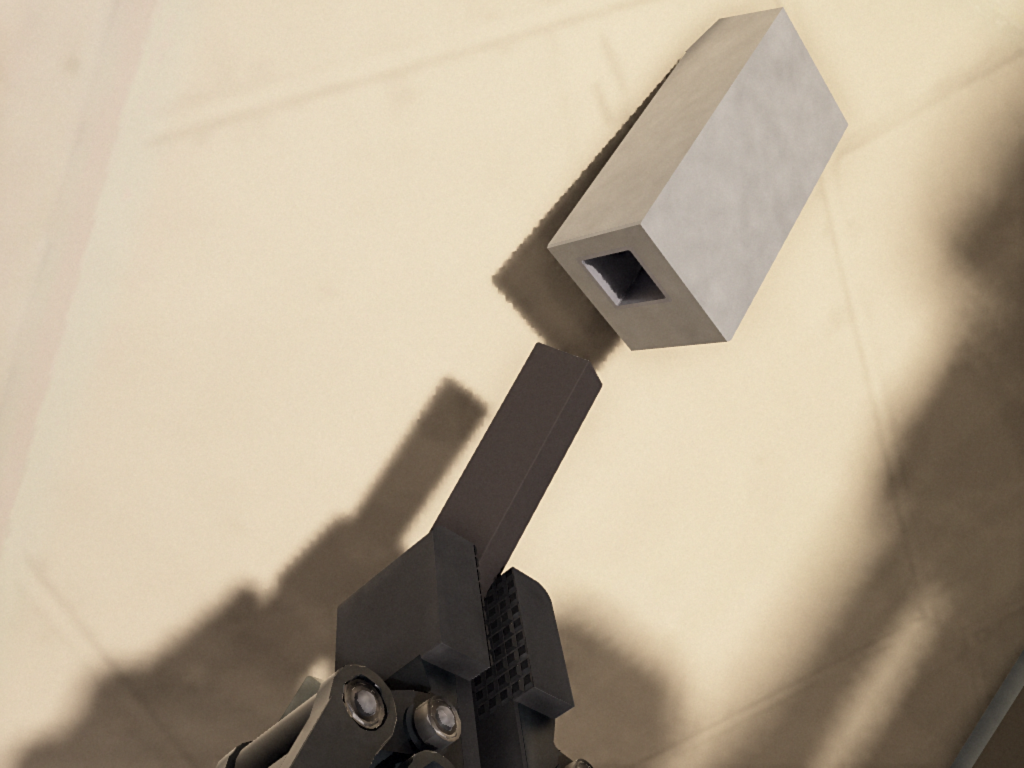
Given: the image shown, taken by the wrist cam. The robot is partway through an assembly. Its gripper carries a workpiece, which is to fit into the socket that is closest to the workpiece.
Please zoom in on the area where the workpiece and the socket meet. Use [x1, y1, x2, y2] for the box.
[390, 120, 860, 590]
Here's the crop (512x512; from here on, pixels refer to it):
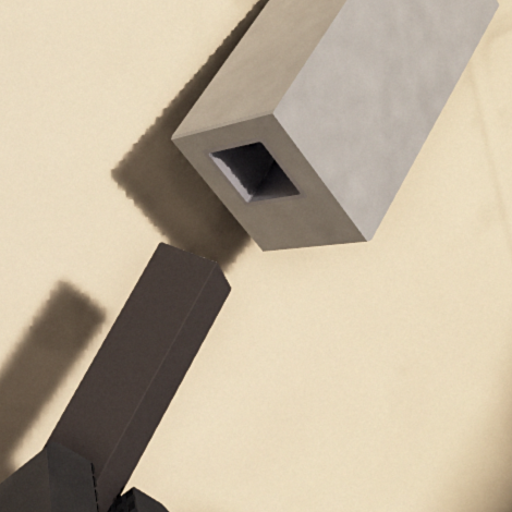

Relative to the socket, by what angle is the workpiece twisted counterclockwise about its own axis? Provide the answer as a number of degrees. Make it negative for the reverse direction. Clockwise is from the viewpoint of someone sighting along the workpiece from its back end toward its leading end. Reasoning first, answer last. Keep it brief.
Across its leading end, its midline runs from (169, 253) to (225, 275)
Matched to the socket, that would run from (177, 262) to (217, 266)
So it's rolled about 29° clockwise
=> -29

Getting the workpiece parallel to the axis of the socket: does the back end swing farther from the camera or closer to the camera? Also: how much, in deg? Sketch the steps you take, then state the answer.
If it were straight, the workpiece would be seen about 62° from end-on
It's seen about 73° from end-on
Its back end leans 73 - 62 = 11° farther from the camera, so its leading end points closer to the camera
=> 11° closer
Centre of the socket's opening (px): (253, 173)
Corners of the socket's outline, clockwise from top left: (207, 153), (260, 141), (301, 194), (247, 202)
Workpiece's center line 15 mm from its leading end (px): (141, 363)
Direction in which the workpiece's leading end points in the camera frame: [0.49, -0.84, 0.24]
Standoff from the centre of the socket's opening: 16.8 mm
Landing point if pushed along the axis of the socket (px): (255, 173)
